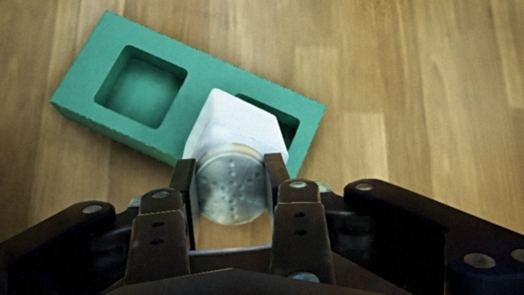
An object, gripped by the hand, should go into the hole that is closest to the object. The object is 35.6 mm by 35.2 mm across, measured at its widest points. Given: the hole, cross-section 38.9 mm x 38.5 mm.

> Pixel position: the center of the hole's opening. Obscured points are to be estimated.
x=254, y=136

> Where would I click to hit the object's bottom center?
x=230, y=131

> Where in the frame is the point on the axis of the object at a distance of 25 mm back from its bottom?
x=231, y=150

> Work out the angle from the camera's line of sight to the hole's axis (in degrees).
18°

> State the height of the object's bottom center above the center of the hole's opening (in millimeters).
15.1 mm

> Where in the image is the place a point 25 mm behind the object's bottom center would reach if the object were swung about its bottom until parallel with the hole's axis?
x=231, y=114

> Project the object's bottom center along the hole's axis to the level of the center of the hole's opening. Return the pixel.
x=230, y=140

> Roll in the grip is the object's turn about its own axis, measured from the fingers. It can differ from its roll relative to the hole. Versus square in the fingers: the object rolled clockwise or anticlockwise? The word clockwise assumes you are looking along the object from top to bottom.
clockwise

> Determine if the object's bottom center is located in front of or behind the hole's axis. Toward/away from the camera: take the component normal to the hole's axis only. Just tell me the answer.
in front

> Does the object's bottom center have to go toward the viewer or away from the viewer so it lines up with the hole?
away

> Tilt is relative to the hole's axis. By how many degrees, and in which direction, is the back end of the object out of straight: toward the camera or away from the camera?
38°, toward the camera

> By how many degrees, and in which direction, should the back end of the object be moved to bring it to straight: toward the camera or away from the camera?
38°, away from the camera

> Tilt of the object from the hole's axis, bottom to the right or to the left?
left

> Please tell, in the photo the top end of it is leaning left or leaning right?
right

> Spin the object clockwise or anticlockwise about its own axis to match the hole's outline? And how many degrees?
anticlockwise, 1°
